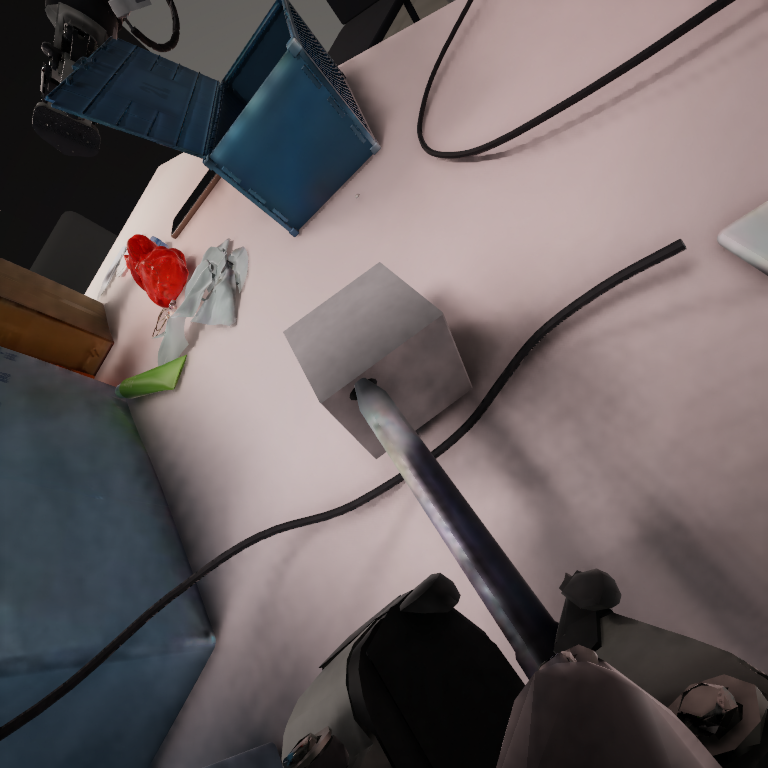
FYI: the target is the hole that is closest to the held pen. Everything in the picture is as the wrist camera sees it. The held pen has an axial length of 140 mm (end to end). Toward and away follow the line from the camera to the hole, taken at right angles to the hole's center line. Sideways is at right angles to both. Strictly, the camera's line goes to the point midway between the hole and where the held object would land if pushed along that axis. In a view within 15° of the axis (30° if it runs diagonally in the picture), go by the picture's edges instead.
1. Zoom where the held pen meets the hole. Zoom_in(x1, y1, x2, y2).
zoom_in(290, 320, 430, 460)
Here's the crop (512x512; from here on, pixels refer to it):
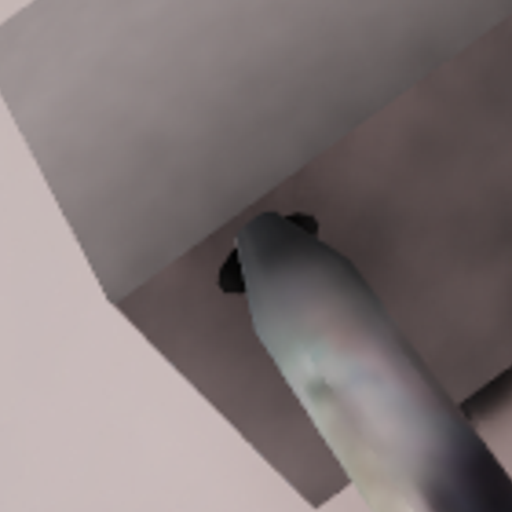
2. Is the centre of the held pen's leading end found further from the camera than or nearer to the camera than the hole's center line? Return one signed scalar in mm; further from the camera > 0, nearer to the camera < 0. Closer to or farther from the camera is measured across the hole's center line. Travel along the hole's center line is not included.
-6
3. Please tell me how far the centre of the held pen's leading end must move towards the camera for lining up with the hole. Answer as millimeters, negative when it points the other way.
-6
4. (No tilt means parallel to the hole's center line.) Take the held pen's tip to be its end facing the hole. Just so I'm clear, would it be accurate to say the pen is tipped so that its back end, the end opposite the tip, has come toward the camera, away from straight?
No
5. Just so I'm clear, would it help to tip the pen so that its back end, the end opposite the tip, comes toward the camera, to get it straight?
Yes
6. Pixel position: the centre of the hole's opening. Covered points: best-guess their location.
(268, 254)
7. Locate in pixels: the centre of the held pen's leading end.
(256, 227)
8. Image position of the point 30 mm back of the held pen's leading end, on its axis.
(420, 463)
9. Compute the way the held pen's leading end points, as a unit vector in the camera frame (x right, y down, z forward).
[-0.49, -0.65, 0.58]
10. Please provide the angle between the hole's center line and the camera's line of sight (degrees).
45°
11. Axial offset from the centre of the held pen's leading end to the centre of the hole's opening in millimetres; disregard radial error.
2 mm
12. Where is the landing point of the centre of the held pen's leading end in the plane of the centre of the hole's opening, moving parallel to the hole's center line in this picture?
(246, 212)
